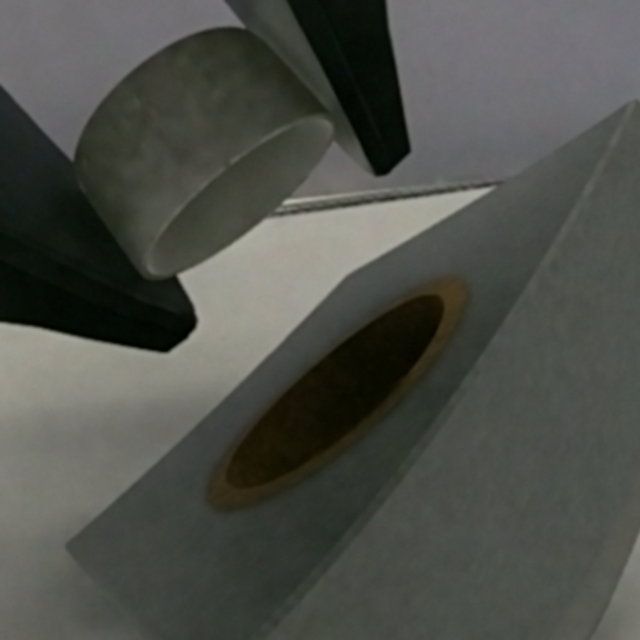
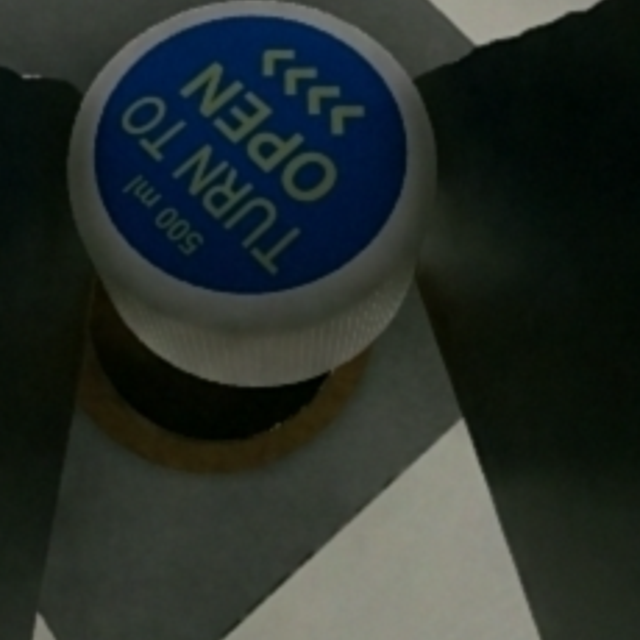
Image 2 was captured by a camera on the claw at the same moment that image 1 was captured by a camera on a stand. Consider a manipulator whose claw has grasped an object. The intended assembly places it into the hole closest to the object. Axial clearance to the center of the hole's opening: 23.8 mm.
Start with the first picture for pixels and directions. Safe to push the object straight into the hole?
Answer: Not yet. Swing the object's back end 2 deg left and 12 deg toward the camera, pivoting on its leading end. Move the object 6.7 mm left and 2.5 mm toward the camera. Then guide it straight in.
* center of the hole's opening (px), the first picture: [332, 388]
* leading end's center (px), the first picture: [243, 201]
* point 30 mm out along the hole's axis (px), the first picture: [166, 198]
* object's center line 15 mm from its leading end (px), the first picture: [171, 114]
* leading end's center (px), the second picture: [255, 220]
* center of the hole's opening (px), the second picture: [210, 289]
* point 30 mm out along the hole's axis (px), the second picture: [183, 251]
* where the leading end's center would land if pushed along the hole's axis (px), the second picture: [261, 257]
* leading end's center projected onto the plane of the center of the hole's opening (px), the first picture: [370, 348]
